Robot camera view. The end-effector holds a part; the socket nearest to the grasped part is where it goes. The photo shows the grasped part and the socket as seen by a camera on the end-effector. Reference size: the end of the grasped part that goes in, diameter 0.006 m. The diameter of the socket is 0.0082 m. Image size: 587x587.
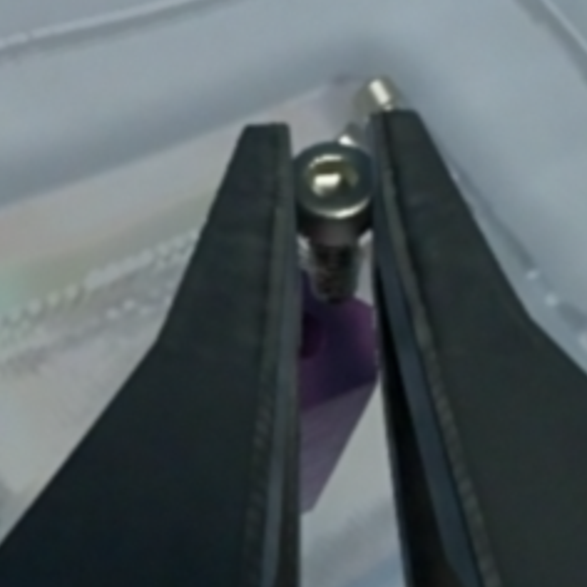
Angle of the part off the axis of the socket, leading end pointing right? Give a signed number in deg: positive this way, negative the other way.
9
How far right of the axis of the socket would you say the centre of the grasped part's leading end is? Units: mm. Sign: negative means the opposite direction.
3
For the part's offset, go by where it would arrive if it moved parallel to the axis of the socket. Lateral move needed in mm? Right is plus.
-3 mm
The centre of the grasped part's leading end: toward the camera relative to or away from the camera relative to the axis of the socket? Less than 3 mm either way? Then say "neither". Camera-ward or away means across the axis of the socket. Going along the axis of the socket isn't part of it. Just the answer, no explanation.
away
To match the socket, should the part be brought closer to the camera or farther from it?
Closer
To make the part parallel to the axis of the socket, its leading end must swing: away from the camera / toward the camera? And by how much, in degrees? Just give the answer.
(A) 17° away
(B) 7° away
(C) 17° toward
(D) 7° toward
C
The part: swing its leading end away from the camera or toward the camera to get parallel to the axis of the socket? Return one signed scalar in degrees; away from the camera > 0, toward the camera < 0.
-17
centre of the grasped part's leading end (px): (334, 285)
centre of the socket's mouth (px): (293, 333)
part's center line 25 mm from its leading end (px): (332, 188)
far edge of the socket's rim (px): (302, 310)
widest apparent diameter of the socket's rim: 67 px
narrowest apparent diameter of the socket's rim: 50 px
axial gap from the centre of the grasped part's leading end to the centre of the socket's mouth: 5 mm
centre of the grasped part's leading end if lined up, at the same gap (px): (302, 309)
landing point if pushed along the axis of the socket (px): (325, 310)
